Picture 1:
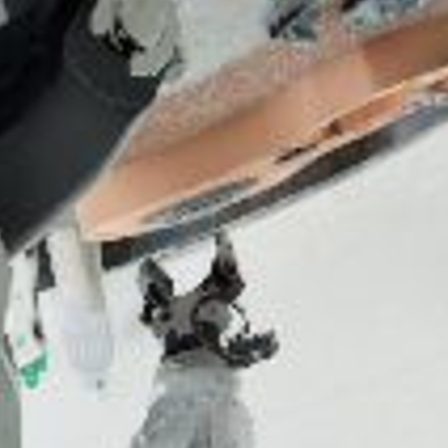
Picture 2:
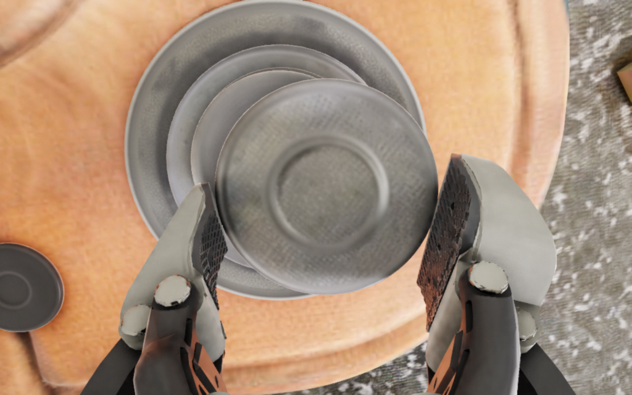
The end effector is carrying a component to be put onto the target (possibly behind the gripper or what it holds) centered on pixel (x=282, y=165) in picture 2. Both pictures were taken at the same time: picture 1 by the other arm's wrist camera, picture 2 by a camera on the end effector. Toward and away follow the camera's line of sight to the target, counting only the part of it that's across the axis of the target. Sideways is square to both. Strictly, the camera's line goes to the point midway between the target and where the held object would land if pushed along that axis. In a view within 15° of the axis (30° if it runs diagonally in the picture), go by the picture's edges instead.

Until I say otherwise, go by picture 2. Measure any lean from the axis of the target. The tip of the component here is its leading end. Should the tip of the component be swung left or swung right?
It should be swung left.
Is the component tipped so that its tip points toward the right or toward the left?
Its tip points toward the right.
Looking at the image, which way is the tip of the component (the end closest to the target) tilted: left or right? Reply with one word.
right
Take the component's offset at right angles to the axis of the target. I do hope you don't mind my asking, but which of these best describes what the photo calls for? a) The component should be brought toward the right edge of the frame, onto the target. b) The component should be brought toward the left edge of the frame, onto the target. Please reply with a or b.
b
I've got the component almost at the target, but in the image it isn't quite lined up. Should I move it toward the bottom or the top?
top
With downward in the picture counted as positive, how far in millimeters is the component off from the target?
+5.9 mm
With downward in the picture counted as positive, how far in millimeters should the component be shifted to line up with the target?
-5.9 mm
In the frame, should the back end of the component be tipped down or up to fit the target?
up
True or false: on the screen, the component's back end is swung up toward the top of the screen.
False
